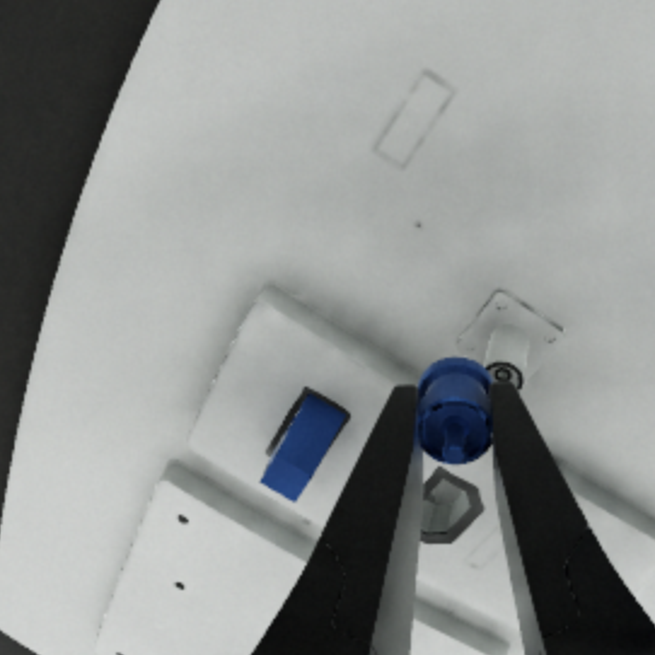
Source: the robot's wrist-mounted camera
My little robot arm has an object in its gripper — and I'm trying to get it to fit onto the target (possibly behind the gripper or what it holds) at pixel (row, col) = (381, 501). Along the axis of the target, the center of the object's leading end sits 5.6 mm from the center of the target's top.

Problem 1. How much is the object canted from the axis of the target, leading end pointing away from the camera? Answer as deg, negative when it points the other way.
6
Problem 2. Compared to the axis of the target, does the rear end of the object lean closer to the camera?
yes
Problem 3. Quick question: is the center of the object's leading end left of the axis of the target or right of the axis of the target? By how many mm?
left, 8.0 mm
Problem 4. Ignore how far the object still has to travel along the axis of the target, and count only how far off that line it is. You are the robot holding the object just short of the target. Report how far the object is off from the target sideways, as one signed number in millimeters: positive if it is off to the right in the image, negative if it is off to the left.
-8.0 mm
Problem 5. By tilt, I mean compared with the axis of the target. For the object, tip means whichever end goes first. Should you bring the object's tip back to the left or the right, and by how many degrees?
The right, 7°
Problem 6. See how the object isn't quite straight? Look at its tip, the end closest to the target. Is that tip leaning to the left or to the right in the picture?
Left
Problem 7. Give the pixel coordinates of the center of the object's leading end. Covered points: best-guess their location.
[456, 390]
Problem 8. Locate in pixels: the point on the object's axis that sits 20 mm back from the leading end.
[455, 448]
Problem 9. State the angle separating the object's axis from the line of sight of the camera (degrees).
29 degrees
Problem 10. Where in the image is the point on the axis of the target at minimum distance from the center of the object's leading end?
[498, 397]
